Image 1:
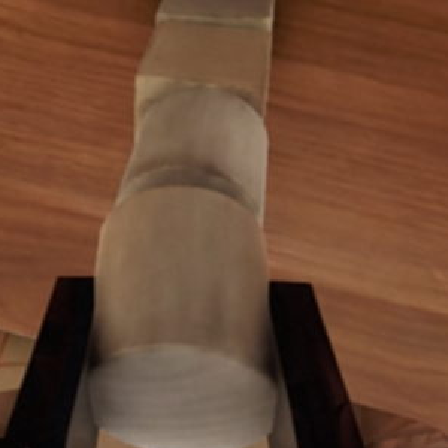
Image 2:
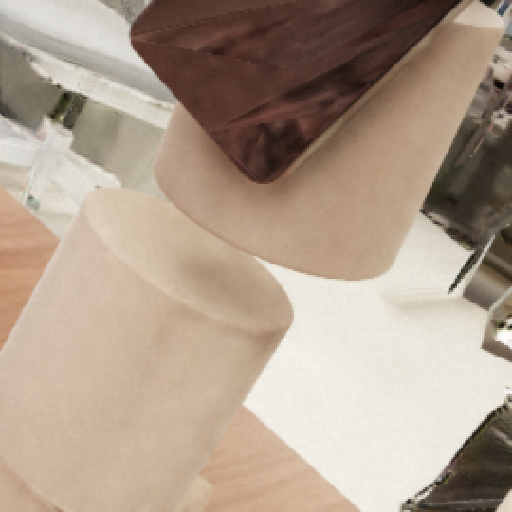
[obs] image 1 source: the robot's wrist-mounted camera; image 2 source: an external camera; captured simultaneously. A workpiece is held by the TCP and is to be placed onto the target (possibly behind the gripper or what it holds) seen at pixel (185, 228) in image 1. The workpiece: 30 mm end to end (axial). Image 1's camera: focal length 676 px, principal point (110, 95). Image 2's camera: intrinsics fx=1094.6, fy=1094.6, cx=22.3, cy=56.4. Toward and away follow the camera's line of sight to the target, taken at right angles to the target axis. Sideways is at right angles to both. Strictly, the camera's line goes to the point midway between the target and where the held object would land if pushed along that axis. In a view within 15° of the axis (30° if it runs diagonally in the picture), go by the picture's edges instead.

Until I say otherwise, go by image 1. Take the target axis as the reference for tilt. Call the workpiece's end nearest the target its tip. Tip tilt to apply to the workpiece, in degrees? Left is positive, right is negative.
-9°

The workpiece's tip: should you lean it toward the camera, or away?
away

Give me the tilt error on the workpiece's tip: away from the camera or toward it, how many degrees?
Toward the camera, 5°

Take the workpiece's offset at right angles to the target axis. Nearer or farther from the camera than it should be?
nearer
